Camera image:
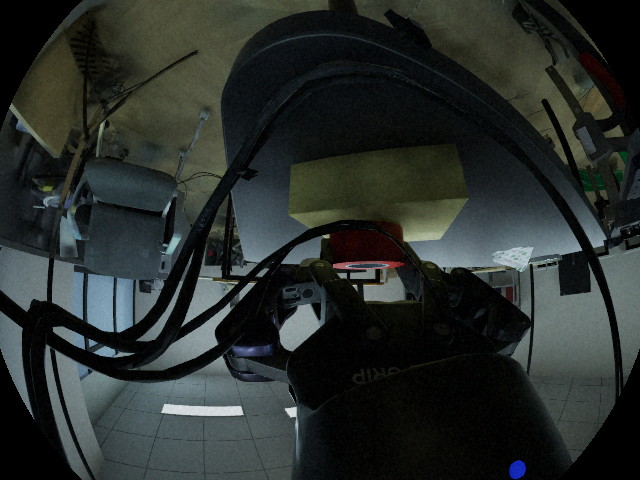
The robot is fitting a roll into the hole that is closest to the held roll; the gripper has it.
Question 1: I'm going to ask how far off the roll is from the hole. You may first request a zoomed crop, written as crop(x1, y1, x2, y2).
crop(290, 180, 420, 310)
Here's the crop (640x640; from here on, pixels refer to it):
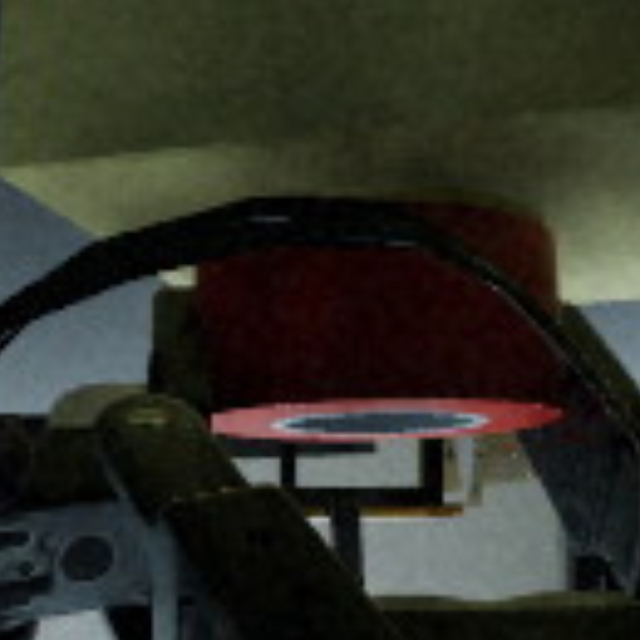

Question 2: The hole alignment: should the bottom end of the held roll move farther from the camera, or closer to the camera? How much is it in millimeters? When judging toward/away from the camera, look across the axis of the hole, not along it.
Hard to tell from this view: somewhere between 6.0 mm closer and 6.0 mm farther. I'd look again from closer, or from another side.

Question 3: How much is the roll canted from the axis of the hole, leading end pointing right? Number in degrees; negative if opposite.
0

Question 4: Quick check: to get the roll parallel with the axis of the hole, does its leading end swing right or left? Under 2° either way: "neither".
neither

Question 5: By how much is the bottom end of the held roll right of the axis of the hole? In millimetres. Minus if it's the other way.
1.2

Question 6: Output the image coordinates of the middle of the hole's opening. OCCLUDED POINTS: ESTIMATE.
[366, 239]

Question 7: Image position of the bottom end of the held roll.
[375, 252]

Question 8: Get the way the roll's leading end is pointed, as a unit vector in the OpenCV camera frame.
[0.01, -0.98, 0.21]

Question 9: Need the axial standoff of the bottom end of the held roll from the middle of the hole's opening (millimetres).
2.7

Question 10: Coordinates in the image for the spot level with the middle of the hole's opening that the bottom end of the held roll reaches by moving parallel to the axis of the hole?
[374, 233]
